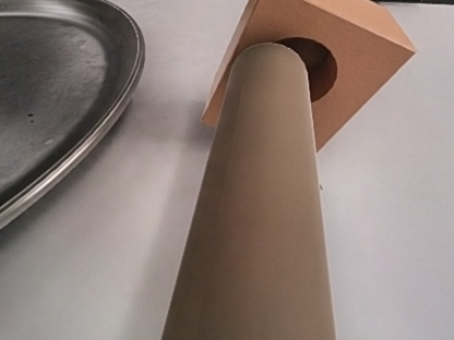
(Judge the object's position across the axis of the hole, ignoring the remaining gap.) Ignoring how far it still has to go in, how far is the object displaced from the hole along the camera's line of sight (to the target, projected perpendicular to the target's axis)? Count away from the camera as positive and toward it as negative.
-1 mm
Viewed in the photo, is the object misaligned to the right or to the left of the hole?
Left
